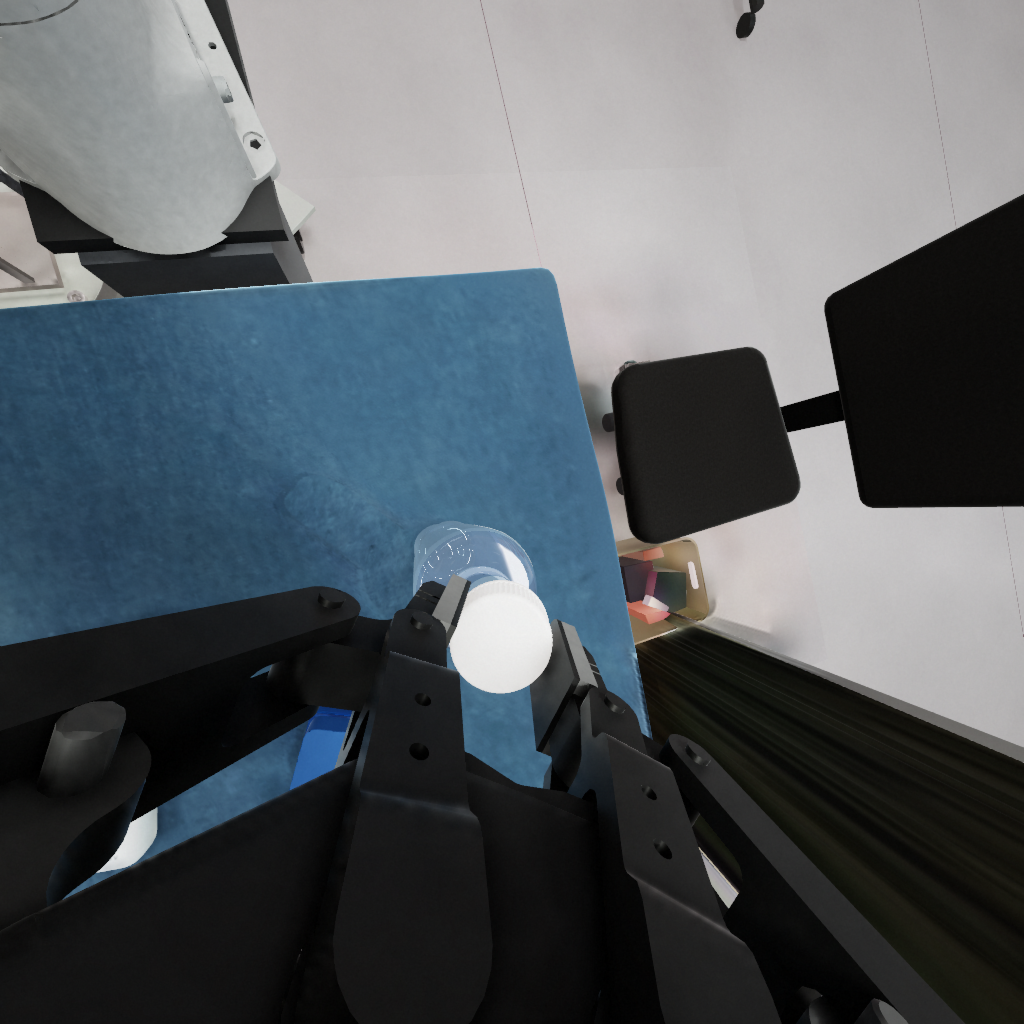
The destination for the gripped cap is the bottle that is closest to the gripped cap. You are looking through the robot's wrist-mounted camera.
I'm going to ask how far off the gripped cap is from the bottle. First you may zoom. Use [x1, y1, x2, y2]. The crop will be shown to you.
[400, 490, 600, 690]
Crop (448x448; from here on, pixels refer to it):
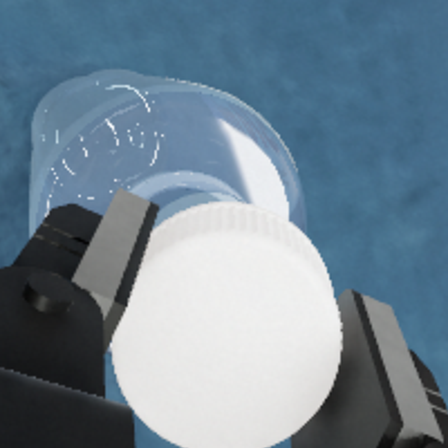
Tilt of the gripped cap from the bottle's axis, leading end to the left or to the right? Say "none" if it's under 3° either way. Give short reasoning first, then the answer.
Leading end at (226, 306)
10 mm back along its center line: (226, 332)
If it were straight, that would be at (242, 327)
The difference has a component of 15.1 px to the left
At about 7.06 px/mm, that's 15.1 / 7.06 = 2.1 mm
Its back end leans asin(2.1 / 10) = 12° that way, so its leading end points to the right
Answer: right
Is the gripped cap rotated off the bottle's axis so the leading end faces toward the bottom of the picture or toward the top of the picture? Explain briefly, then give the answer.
Leading end at (226, 306)
10 mm back along its center line: (226, 332)
If it were straight, that would be at (242, 327)
The difference has a component of 3.8 px toward the bottom of the picture
At about 7.24 px/mm, that's 3.8 / 7.24 = 0.5 mm
Its back end leans asin(0.5 / 10) = 3° that way, so its leading end points toward the top of the picture
Answer: up
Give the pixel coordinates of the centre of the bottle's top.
(181, 255)
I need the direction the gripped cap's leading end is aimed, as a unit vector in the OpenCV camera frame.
[-0.04, -0.05, 1.00]
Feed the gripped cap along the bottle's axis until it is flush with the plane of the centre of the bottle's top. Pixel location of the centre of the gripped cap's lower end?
(184, 253)
